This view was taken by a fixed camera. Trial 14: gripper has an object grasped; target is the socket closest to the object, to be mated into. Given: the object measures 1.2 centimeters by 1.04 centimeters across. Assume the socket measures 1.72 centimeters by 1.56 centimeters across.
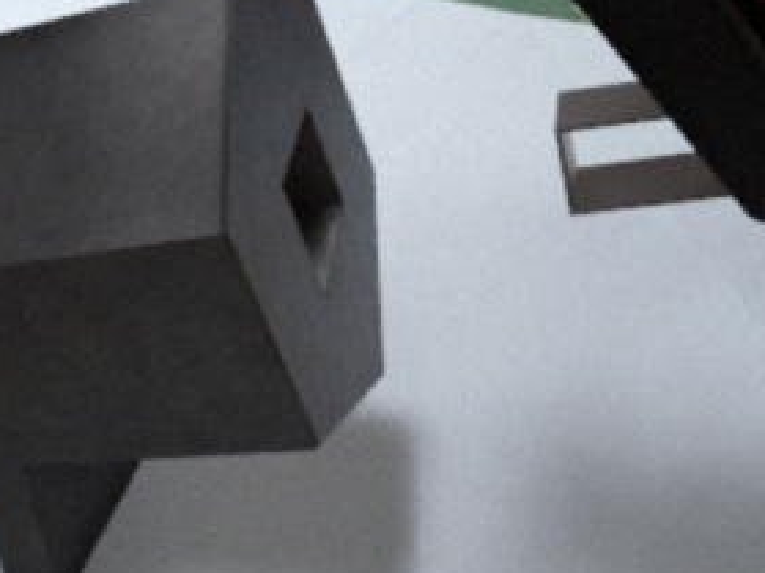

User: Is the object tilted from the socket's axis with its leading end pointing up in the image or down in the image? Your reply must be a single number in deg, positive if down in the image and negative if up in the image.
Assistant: -1
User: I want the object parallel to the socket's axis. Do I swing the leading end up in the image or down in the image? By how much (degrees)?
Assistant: Down, 1°
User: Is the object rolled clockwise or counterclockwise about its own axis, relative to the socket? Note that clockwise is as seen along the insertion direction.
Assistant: Clockwise
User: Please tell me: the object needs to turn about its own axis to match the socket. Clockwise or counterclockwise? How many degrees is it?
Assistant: Counterclockwise, 13°
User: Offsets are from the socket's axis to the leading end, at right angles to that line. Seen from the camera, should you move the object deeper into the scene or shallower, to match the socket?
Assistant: Shallower
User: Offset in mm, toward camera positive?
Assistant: -5 mm
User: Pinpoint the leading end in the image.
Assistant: [563, 152]
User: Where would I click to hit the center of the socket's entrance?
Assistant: [315, 195]
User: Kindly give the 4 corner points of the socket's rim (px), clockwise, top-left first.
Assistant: [306, 104], [343, 203], [324, 291], [282, 186]
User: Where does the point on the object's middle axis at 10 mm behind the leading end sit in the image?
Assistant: [659, 139]
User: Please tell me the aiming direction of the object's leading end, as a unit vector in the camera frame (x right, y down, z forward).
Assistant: [-0.89, 0.14, 0.44]
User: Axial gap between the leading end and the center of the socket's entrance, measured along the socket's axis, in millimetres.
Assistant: 28 mm
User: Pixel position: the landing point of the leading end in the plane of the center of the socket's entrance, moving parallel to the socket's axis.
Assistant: [325, 189]
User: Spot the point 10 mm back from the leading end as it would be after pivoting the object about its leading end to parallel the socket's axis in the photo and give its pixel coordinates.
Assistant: [659, 137]
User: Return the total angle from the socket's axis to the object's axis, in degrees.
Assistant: 2°
